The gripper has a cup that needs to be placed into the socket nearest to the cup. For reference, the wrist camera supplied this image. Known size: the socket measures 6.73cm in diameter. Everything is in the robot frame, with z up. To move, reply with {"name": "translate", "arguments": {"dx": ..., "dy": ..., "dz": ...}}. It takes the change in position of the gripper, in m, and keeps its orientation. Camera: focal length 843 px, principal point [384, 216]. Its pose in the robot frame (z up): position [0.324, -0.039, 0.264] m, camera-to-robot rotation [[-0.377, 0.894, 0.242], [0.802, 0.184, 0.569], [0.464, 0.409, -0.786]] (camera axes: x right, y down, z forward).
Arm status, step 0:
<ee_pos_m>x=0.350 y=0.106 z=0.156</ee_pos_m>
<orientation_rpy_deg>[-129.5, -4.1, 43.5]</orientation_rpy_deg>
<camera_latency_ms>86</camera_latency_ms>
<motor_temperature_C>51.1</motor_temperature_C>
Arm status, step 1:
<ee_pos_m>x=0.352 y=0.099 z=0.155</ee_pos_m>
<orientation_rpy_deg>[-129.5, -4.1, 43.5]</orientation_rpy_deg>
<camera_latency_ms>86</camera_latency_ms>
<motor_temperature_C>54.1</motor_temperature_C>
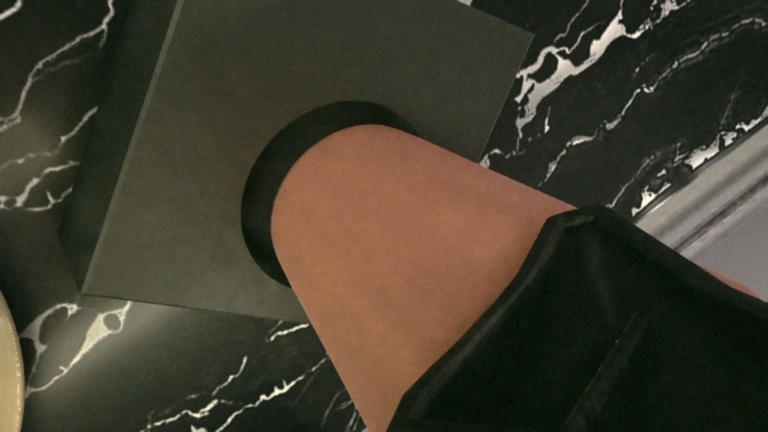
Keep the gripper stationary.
{"name": "translate", "arguments": {"dx": 0.000, "dy": 0.000, "dz": 0.000}}

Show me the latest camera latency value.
86 ms

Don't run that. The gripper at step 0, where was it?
x=0.350 y=0.106 z=0.156
